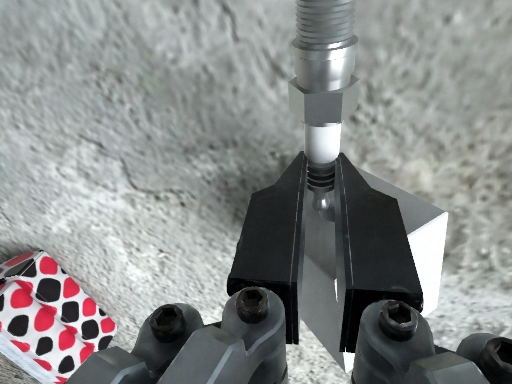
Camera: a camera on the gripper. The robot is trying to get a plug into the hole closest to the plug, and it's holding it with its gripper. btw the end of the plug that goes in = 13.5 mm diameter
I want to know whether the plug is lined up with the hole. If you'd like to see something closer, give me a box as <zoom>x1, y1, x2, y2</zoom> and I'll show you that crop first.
<zoom>190, 90, 430, 330</zoom>
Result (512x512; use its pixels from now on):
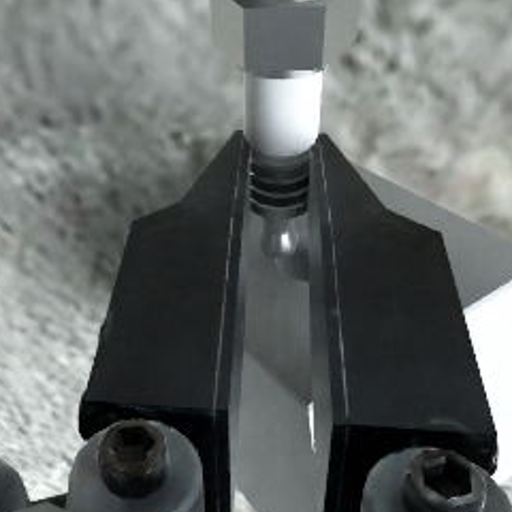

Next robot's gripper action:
Tilt the plug's back end 6.8 degrees to the left and 5.3 degrees further from the camera, pivoting on its leading end. Shift the plug 6.7 mm to the right and 3.0 mm further from the camera. Then push it straight in.
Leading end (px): (277, 246)
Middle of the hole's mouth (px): (320, 253)
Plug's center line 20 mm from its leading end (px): (280, 142)
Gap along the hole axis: 4.4 mm
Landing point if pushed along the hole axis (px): (280, 268)
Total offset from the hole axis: 7.3 mm
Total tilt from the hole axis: 8.6 degrees
